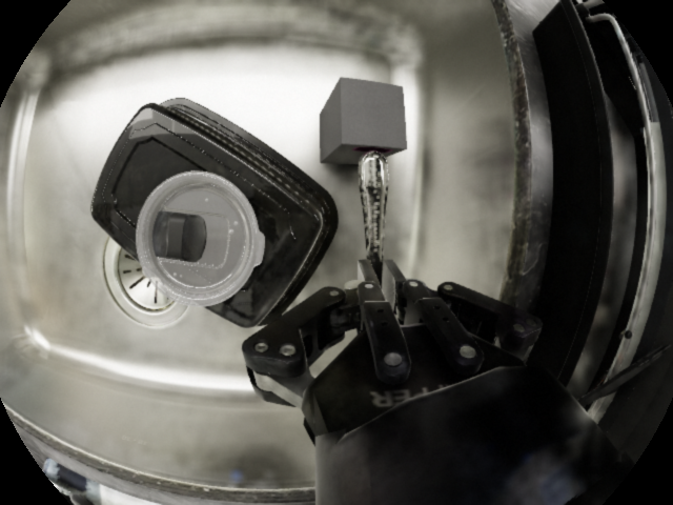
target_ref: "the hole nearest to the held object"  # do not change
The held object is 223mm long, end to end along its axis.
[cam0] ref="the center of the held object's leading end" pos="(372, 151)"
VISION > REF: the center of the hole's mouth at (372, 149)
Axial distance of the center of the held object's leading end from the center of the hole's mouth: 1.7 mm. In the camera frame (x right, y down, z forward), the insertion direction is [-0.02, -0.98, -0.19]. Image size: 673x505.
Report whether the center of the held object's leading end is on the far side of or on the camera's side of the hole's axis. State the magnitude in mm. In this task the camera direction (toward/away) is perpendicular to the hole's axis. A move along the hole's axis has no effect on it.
Unclear from this view: probably between 15 mm to the camera's side and 0 mm. A closer look or another angle would help.
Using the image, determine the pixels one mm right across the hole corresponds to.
1.5
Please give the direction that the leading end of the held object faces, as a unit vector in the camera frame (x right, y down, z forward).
[-0.03, -0.98, -0.20]
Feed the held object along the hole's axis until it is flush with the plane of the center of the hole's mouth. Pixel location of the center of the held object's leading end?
(372, 148)
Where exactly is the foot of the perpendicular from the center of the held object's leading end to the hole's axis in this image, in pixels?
(372, 152)
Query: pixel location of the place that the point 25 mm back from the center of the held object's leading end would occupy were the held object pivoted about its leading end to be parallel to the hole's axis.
(373, 188)
